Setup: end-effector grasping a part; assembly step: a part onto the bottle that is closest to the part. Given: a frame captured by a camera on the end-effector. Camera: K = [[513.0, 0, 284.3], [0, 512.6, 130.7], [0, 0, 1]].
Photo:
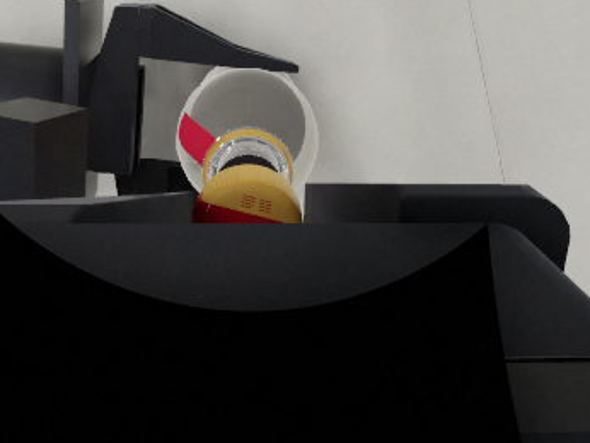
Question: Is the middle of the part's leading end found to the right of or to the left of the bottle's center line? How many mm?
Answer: 0.1 mm right
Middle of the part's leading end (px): [247, 214]
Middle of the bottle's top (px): [248, 187]
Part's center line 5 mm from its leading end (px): [247, 222]
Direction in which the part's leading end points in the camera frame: [-0.06, -0.24, 0.97]
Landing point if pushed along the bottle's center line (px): [248, 188]
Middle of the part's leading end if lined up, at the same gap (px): [247, 213]
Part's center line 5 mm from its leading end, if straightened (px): [247, 222]
